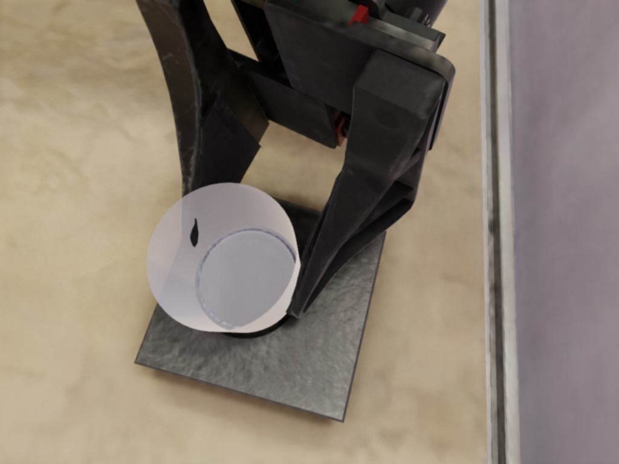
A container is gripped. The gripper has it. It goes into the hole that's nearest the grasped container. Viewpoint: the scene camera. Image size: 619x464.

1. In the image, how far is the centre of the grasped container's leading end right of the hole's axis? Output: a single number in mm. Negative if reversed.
+0.6
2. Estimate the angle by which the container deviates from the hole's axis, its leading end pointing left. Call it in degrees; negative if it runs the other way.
-13.5
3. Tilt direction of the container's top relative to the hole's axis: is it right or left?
left
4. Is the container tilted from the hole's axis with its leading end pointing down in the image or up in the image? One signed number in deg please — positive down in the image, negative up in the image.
+0.5
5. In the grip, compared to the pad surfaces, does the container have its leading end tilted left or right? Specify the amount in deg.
right, 0.7 deg
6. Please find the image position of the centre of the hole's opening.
[247, 282]
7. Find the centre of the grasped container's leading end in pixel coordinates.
[248, 277]
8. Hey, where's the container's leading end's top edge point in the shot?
[250, 226]
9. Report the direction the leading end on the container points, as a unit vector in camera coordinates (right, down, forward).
[0.11, 0.31, 0.94]
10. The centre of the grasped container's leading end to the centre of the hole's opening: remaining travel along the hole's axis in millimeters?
Hard to tell when looking along the axis: probably 3 to 27 mm. A look from the side would help.
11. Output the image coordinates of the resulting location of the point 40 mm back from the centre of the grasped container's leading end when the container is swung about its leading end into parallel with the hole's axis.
[247, 257]
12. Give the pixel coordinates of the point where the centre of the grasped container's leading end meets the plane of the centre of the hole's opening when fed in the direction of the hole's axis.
[248, 281]
